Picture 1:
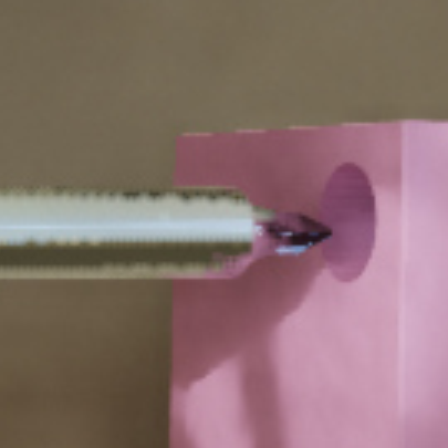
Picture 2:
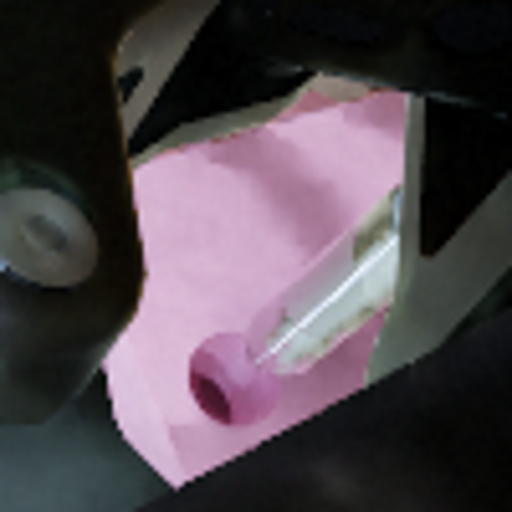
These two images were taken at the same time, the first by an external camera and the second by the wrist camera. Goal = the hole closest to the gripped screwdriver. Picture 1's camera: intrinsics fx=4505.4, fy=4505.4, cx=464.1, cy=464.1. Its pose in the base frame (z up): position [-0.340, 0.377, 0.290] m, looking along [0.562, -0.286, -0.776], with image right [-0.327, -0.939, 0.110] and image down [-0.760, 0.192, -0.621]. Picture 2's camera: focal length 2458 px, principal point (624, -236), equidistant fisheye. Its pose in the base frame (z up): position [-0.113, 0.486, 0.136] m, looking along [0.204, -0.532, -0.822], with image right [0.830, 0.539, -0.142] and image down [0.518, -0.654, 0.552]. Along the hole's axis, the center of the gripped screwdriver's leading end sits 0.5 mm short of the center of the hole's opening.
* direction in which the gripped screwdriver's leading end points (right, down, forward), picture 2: [-0.45, 0.48, 0.75]
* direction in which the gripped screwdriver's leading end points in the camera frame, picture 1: [0.86, -0.03, 0.51]
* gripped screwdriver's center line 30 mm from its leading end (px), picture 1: (71, 232)

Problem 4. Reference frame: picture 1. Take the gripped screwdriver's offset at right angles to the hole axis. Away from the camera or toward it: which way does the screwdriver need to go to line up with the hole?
toward

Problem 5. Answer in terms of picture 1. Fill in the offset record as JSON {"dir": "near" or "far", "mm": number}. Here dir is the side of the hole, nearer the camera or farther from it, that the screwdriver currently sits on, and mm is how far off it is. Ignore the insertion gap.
{"dir": "far", "mm": 2.8}
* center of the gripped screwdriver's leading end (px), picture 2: (252, 364)

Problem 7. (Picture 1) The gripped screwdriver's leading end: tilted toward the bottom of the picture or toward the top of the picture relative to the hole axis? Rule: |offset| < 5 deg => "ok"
ok
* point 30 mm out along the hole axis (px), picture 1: (87, 215)
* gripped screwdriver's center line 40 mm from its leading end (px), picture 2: (368, 266)
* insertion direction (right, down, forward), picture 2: [-0.47, 0.46, 0.75]
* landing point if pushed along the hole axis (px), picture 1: (334, 232)
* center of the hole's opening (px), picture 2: (234, 379)
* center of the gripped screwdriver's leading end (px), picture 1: (329, 232)
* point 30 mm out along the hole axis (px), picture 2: (322, 314)
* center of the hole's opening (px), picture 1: (347, 222)
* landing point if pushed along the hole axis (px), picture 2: (250, 365)

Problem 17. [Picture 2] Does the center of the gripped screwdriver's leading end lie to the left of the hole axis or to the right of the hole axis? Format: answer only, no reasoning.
right
